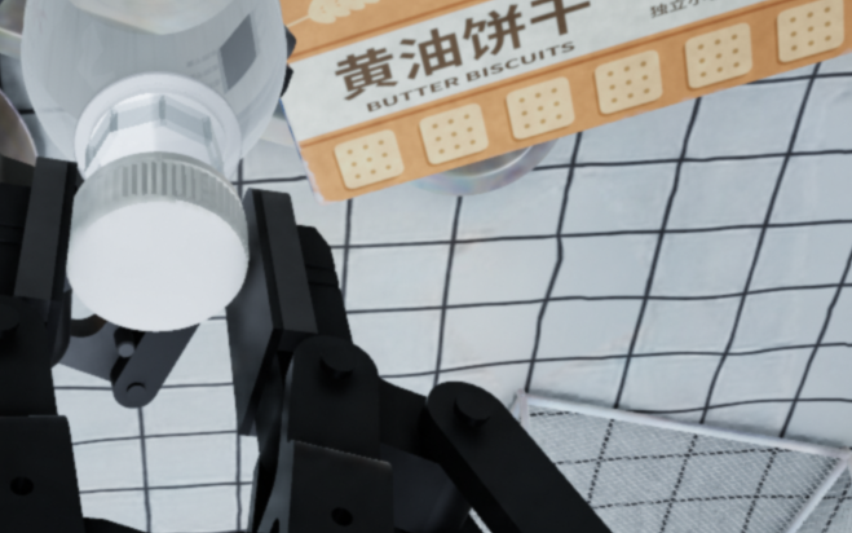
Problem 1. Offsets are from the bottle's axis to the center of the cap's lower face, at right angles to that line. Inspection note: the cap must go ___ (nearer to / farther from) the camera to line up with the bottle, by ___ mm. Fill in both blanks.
Nearer to, 1.5 mm
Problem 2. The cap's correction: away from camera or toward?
Toward the camera.
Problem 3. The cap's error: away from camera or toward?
Away from the camera.
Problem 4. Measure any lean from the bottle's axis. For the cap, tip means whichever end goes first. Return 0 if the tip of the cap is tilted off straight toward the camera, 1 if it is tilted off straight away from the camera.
0
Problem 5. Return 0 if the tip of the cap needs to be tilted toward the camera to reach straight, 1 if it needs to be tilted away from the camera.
1
